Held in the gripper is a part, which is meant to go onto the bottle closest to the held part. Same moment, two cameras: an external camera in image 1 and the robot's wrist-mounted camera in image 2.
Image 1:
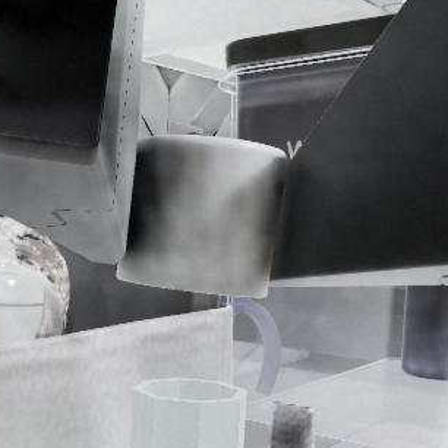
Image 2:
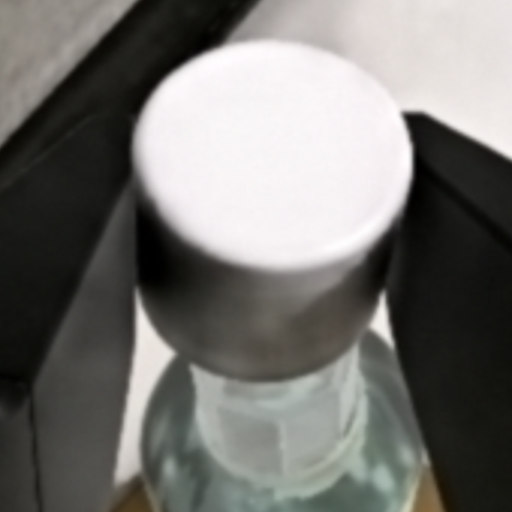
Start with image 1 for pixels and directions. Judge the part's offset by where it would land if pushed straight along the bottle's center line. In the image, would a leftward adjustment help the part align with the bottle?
No
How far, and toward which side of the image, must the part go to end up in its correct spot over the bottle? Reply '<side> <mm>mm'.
right 0.8mm
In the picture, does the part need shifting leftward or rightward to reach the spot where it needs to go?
It needs shifting rightward.
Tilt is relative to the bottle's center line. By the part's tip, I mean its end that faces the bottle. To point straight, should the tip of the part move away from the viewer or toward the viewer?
away
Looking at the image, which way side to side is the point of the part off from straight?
Left
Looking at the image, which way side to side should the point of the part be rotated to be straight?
Right
